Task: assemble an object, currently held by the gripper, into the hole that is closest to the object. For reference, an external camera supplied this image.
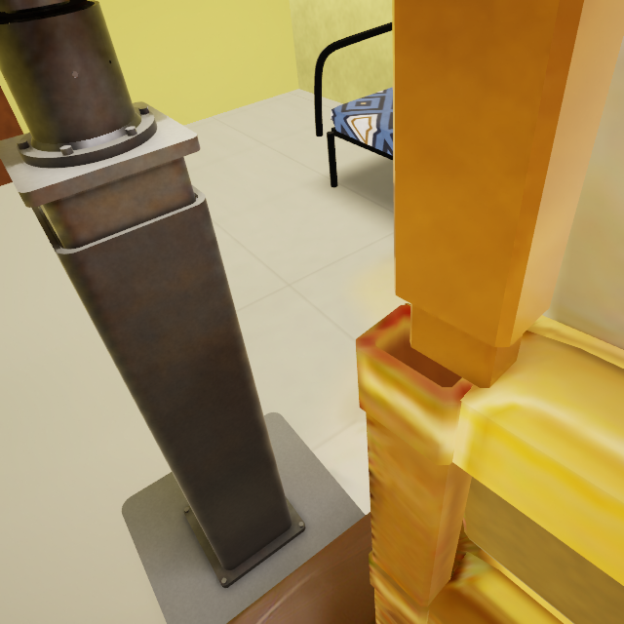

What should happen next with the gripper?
Shift the object 9.5 mm left. Then push it straight in.
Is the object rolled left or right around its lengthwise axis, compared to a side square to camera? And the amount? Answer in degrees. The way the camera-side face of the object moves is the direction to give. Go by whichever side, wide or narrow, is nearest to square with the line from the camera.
Left, 30°
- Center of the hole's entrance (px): (426, 349)
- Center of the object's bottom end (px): (461, 350)
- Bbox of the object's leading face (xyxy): [406, 315, 519, 391]
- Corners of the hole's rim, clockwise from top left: (370, 343), (407, 314), (485, 356), (448, 392)
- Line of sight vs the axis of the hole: 45°
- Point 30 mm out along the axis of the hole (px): (432, 264)
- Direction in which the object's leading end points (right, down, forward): [0.12, 0.75, 0.66]
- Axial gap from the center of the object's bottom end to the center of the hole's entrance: 1.0 mm
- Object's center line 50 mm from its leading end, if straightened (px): (484, 186)
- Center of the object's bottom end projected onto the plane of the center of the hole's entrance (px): (460, 353)
